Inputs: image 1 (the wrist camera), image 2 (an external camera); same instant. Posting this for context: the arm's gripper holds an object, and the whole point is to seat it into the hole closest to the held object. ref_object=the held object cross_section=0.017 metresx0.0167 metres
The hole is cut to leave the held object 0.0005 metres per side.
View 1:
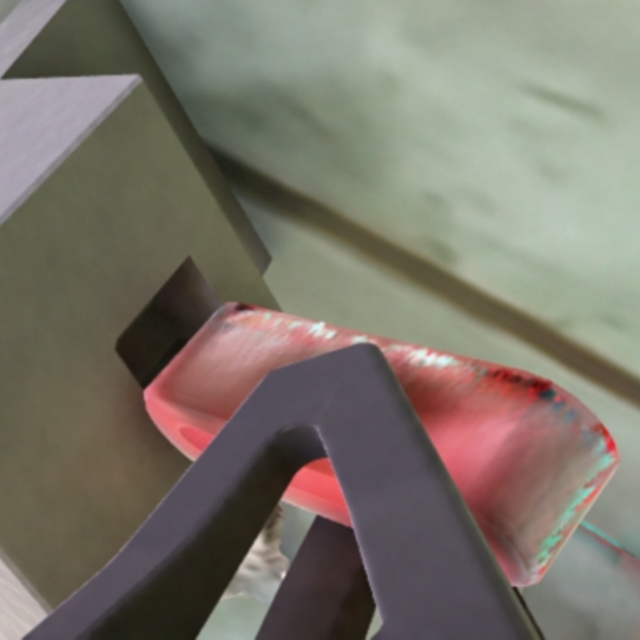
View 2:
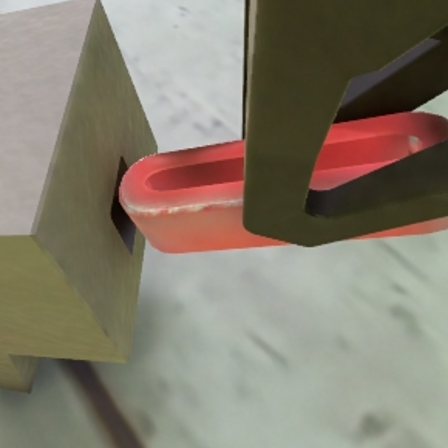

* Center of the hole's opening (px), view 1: [182, 346]
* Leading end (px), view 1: [191, 379]
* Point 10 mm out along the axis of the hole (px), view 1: [233, 353]
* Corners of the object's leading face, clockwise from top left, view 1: [213, 312], [246, 361], [170, 448], [133, 399]
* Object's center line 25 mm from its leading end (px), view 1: [312, 417]
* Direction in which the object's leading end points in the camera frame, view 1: [-0.66, -0.12, 0.74]
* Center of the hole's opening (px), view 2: [126, 205]
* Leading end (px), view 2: [131, 206]
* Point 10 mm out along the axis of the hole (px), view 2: [167, 203]
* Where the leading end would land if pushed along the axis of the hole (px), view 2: [120, 207]
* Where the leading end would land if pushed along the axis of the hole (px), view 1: [178, 377]
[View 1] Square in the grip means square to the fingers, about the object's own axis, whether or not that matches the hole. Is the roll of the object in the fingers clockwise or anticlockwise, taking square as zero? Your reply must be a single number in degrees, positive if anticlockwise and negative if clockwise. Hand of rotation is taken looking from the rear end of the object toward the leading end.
1
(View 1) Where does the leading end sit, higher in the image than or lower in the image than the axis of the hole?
Lower
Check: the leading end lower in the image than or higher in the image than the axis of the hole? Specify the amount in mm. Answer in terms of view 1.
4 mm lower
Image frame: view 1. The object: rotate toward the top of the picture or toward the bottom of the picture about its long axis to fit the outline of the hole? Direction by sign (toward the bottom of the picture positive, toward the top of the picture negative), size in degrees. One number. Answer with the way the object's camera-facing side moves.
-1
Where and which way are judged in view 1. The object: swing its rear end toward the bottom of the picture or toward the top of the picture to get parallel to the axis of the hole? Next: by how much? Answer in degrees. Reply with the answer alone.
5 deg up
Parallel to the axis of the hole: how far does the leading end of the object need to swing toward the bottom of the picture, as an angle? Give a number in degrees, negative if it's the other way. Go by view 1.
5
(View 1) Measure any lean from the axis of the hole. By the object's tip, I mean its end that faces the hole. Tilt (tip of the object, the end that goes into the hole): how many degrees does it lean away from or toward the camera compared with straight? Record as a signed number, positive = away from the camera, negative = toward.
5°
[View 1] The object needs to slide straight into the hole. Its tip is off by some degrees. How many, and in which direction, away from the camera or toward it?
5 degrees, away from the camera.
